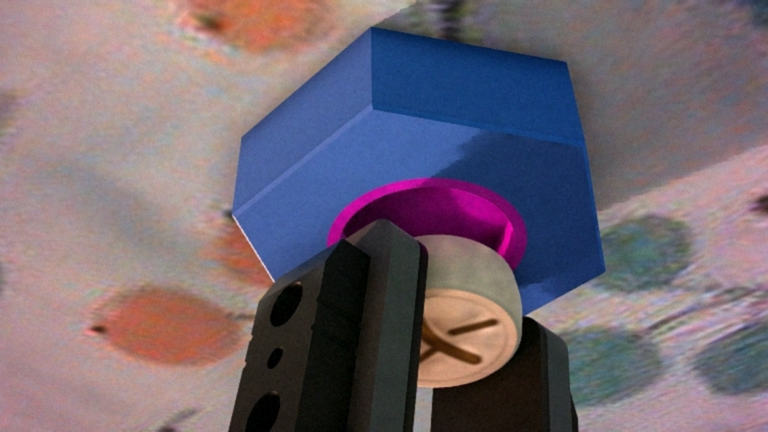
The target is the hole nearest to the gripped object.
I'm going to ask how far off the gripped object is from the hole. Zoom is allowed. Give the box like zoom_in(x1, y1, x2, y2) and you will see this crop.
zoom_in(280, 70, 600, 390)
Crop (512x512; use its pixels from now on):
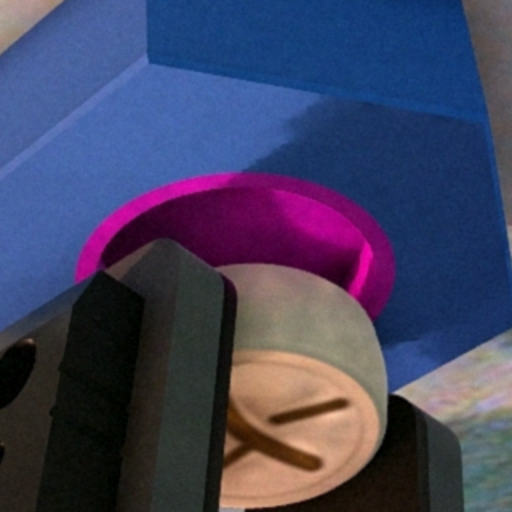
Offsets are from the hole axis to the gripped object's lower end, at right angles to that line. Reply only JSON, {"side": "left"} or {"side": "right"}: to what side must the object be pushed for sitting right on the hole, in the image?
{"side": "left"}
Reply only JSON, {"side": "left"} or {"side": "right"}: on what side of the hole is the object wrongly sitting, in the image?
{"side": "right"}
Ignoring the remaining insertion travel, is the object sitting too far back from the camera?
Yes.
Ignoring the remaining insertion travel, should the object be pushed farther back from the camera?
No.
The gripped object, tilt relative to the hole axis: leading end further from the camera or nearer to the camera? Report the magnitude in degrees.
further, 4°
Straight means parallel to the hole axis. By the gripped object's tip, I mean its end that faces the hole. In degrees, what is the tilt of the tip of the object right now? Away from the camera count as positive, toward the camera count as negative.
+4°
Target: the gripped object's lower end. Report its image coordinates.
[248, 349]
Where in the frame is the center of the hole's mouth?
[234, 283]
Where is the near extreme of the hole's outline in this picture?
[228, 187]
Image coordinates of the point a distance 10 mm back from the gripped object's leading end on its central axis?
[252, 432]
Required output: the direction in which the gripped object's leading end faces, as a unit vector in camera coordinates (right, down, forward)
[0.00, -0.70, 0.71]
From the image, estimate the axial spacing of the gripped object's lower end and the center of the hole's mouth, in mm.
3.2 mm
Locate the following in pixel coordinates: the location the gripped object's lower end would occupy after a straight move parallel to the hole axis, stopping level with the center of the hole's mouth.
[246, 322]
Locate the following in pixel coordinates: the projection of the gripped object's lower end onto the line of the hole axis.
[236, 309]
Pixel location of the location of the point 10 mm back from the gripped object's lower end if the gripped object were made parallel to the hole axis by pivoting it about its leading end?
[253, 437]
